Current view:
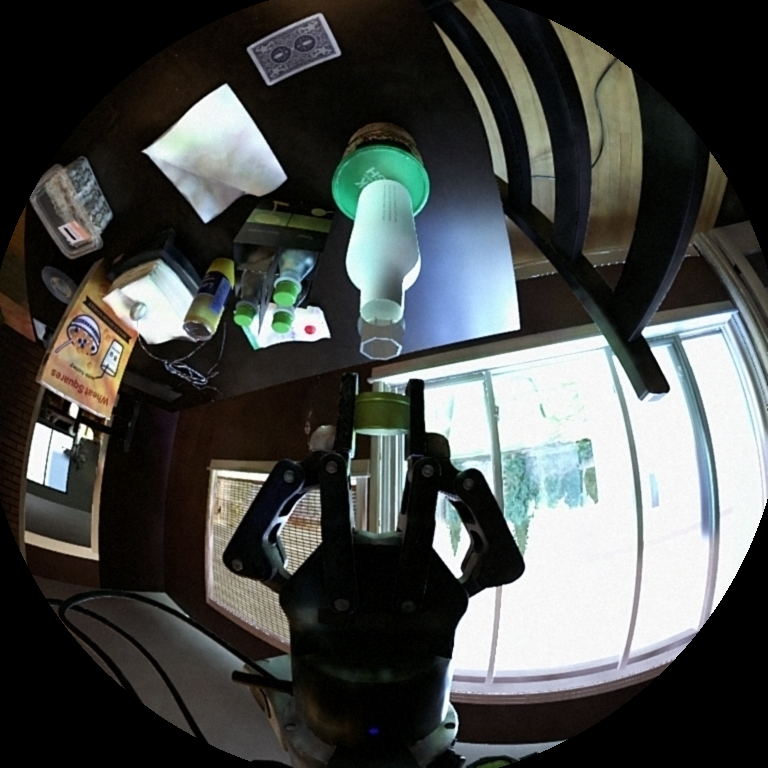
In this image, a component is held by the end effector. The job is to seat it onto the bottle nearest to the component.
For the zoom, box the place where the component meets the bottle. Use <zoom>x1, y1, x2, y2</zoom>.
<zoom>300, 290, 450, 440</zoom>
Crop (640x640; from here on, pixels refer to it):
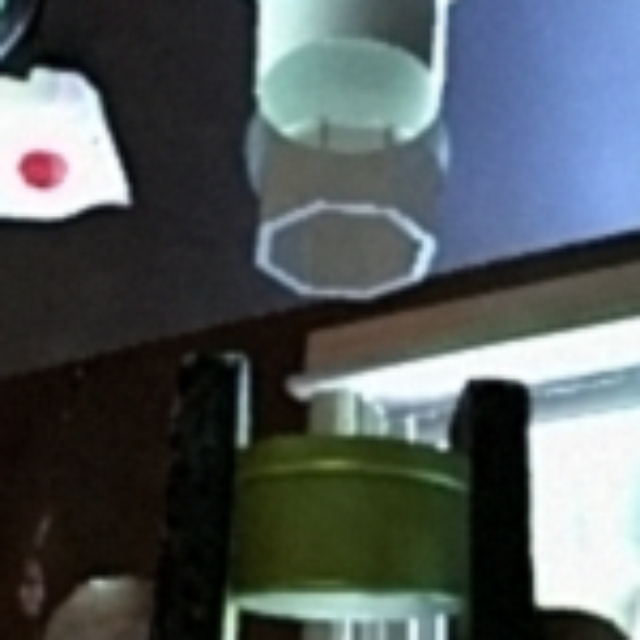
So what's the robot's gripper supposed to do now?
Tilt the component's back end 8 degrees to the near side, pivoting on its leading end. Shift the component 1.4 mm left and 1.4 mm to the near side. Then guide it straight on.
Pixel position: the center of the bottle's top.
(344, 253)
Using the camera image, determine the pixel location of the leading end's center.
(351, 465)
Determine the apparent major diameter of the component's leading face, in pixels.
246
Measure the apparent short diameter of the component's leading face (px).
57
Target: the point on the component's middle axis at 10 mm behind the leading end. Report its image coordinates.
(348, 553)
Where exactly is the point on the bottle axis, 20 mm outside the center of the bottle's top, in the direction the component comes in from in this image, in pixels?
(340, 404)
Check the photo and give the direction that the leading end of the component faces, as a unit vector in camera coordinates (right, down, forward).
[0.03, -0.96, 0.28]
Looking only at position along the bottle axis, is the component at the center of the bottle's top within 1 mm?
no
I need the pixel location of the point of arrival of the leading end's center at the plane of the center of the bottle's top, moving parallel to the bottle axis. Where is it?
(355, 259)
